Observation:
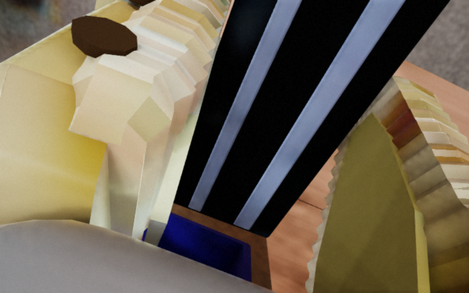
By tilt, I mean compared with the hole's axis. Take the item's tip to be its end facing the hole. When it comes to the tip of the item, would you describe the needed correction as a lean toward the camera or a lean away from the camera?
Toward
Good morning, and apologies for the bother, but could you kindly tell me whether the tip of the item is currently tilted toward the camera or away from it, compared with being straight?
Away
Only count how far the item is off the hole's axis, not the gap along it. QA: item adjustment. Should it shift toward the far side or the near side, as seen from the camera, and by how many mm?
Far side, 2 mm
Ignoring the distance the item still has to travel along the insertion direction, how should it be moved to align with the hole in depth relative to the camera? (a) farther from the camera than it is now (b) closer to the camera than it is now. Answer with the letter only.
a
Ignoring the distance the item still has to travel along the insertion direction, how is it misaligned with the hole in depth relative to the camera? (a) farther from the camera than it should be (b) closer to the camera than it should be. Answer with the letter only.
b
